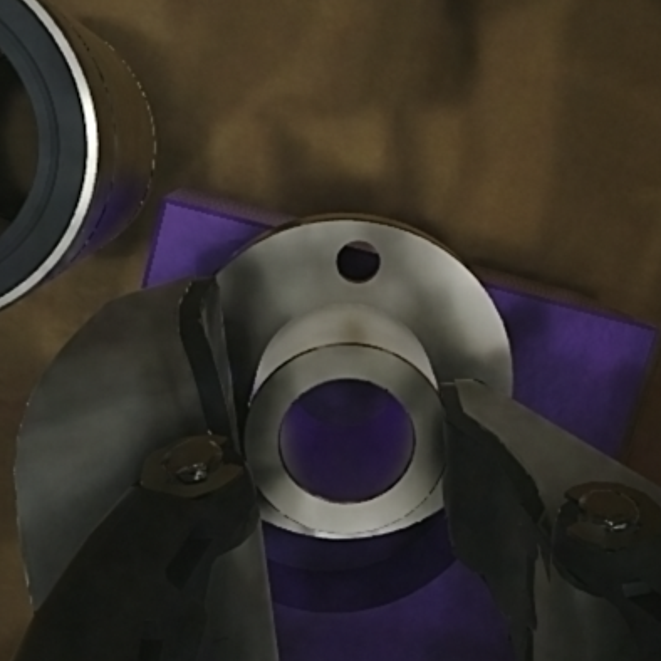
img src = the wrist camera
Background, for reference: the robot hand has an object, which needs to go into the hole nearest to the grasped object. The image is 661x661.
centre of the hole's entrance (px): (346,469)
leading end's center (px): (344,374)
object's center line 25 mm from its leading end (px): (346,438)
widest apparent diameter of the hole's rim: 317 px
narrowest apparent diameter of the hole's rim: 293 px
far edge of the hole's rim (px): (393,602)
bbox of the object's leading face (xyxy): [180, 213, 506, 519]
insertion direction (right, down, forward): [-0.14, -0.18, 0.97]
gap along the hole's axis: 11.9 mm
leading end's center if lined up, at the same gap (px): (354,496)
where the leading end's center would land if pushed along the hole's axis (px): (336,356)
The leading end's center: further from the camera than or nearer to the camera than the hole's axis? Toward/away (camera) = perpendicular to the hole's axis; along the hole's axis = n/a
nearer
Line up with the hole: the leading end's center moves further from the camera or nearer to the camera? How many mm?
further, 21.5 mm
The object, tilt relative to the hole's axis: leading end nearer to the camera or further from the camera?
nearer
